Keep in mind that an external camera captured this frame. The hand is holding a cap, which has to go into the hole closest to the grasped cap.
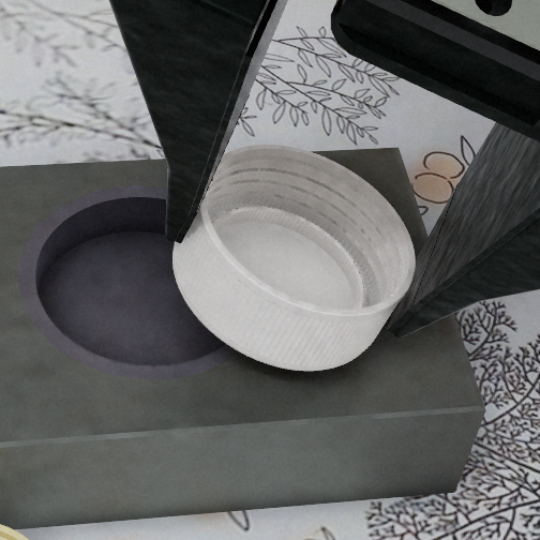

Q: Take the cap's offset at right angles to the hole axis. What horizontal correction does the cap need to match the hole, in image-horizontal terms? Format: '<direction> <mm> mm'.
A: left 23.1 mm
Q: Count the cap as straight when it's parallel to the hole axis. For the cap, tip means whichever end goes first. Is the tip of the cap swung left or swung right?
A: It's swung left.
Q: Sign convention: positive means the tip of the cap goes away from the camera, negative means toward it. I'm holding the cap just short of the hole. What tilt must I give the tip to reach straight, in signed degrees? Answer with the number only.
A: 5.5
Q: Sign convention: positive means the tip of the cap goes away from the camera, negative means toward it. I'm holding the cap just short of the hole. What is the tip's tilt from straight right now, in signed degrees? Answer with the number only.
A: -5.5
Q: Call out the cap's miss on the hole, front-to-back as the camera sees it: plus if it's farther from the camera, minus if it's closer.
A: -4.4 mm
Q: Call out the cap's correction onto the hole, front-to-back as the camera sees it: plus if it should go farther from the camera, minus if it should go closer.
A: +4.4 mm
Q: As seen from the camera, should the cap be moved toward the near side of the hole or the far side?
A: far
